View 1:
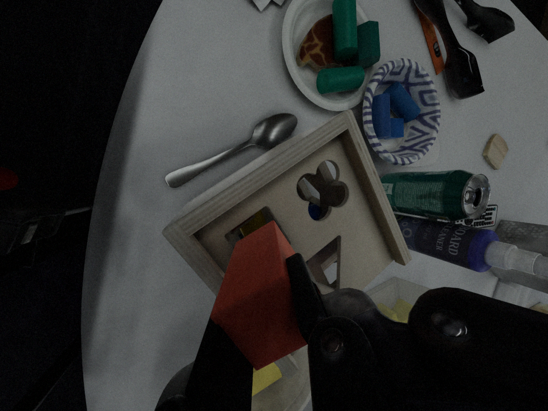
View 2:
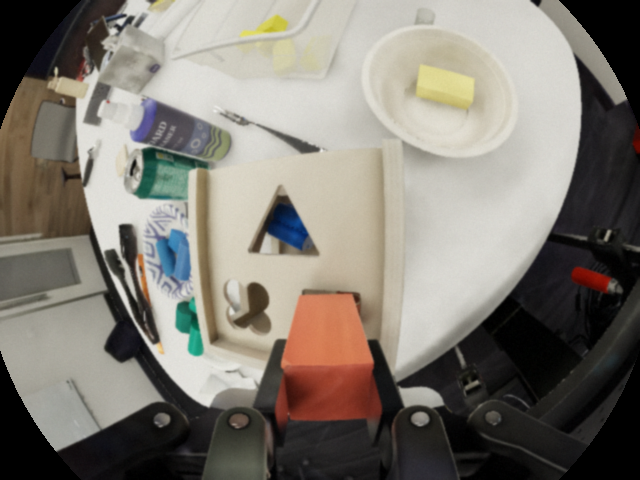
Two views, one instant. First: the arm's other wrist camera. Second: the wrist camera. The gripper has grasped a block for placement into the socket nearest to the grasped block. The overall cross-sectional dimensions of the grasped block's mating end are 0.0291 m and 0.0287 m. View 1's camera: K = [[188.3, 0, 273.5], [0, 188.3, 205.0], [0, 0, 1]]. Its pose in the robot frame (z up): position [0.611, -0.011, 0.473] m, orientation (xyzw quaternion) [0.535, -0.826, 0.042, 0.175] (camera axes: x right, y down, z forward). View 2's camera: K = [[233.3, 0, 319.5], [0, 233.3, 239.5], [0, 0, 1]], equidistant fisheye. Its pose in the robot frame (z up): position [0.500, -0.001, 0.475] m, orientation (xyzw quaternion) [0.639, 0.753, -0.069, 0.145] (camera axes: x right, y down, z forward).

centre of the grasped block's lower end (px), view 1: x=266, y=248
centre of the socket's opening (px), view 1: x=259, y=240
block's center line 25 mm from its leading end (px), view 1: x=266, y=269
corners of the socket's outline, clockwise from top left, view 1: x=223, y=235, x=266, y=204, x=291, y=244, x=252, y=274
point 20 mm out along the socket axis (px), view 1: x=268, y=250
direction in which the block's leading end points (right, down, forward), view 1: [-0.05, -0.23, 0.97]
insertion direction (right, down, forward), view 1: [-0.33, -0.12, 0.94]
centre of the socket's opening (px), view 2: x=330, y=318
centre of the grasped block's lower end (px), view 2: x=326, y=317
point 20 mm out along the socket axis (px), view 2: x=320, y=333
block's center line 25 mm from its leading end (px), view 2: x=327, y=342
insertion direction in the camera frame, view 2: [0.31, -0.08, 0.95]
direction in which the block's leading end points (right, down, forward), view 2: [0.01, -0.15, 0.99]
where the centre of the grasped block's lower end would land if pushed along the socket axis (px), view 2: x=330, y=312
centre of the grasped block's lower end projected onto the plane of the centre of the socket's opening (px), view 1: x=263, y=244
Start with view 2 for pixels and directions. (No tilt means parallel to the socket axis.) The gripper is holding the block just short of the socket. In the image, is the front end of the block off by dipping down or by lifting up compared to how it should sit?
up
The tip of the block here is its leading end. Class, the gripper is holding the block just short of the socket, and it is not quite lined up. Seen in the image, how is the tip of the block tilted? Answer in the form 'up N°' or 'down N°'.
up 4°
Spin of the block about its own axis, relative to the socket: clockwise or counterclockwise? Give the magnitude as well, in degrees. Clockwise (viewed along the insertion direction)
1 deg counterclockwise
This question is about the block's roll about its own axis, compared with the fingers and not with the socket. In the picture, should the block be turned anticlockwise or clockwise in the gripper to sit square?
clockwise
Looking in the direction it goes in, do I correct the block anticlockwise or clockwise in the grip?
clockwise
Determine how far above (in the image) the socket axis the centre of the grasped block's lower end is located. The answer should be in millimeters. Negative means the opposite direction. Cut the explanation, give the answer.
+4.1
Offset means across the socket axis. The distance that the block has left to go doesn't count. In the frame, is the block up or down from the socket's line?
It's up from the line in the frame.
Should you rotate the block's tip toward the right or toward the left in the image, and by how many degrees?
Toward the right, 17°
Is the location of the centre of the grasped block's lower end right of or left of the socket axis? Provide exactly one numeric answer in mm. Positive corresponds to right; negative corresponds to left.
-0.3
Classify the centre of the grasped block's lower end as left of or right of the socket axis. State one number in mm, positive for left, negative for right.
+0.3
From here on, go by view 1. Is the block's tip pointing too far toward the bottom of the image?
No
